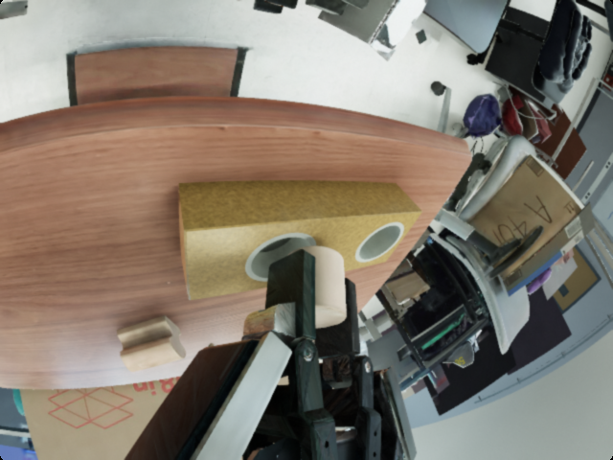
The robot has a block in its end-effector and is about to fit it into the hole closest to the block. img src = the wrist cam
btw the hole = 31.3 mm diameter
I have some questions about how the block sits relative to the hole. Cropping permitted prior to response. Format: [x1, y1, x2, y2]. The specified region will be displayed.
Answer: [200, 180, 390, 370]
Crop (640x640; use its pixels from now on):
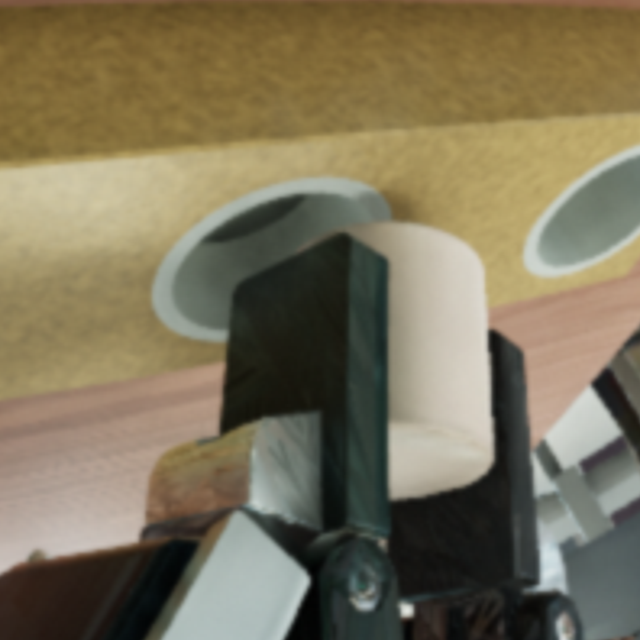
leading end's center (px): (385, 275)
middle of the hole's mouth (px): (275, 266)
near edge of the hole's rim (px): (242, 211)
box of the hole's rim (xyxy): [172, 192, 374, 330]
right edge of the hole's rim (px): (372, 218)
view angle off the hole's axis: 57.7 degrees
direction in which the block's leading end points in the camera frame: [0.02, -0.78, 0.63]
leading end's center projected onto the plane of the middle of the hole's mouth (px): (366, 242)
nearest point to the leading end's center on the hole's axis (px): (292, 302)
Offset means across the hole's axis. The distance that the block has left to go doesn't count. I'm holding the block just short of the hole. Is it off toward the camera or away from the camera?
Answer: It's off away from the camera.
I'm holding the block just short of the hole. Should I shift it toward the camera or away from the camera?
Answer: I should shift it toward the camera.
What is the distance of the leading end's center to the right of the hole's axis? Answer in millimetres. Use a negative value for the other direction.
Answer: +13.6
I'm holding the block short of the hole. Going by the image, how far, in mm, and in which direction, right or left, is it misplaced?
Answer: 13.6 mm, right
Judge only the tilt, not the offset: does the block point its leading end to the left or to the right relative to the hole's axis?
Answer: right
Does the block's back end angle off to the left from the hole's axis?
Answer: yes
